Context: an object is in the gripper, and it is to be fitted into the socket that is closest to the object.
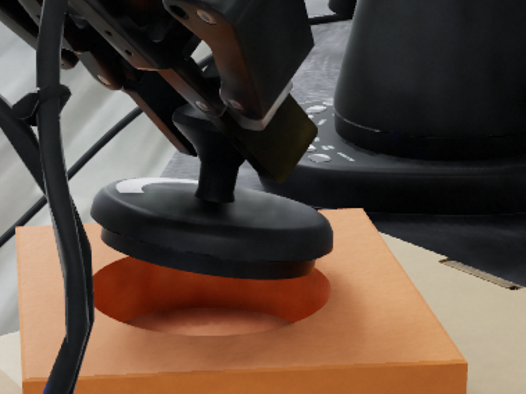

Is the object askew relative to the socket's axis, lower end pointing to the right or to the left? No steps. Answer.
Left
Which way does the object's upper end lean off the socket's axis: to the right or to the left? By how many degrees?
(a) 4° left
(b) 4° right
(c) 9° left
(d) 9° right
d
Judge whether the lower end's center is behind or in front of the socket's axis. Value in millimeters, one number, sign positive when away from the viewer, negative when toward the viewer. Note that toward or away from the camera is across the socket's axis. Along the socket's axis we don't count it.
+0.8
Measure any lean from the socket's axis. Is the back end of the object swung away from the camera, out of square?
Yes
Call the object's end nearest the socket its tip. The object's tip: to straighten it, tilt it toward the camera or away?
Away, by 8°.
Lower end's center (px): [205, 250]
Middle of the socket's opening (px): [206, 287]
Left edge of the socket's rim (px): [86, 287]
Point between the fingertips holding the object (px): [249, 143]
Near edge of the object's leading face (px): [208, 275]
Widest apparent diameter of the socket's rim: 245 px
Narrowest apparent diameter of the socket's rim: 90 px
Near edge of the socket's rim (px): [206, 335]
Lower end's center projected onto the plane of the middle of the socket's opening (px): [206, 286]
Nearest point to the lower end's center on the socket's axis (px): [206, 251]
